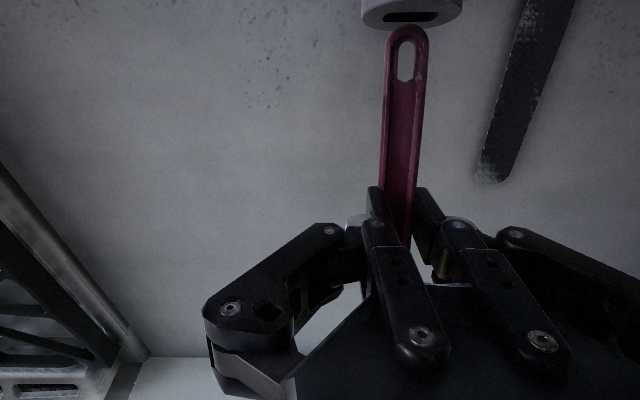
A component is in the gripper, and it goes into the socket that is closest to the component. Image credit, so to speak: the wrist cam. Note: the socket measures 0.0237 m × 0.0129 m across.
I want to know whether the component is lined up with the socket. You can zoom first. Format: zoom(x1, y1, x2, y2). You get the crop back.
zoom(330, 0, 520, 190)
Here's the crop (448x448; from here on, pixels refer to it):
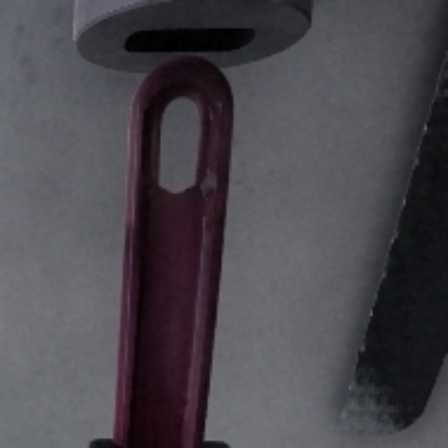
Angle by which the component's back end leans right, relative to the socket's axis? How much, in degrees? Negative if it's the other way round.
-0.9
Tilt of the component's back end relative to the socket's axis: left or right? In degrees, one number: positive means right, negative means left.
-0.9
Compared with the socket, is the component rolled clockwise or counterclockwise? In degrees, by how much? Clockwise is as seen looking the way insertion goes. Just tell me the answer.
Counterclockwise, 7.8°
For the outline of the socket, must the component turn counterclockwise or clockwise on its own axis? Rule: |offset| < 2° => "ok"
Clockwise
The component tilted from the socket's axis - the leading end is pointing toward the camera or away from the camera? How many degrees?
Away, 0.7°
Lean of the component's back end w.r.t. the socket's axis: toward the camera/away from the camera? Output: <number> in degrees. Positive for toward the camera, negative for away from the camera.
0.7
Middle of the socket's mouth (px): (188, 40)
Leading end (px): (184, 57)
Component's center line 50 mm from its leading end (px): (168, 324)
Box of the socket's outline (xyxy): [124, 28, 255, 52]
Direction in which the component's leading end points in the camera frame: [0.02, -0.98, -0.19]
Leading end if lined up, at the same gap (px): (187, 54)
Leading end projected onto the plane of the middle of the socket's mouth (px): (185, 43)
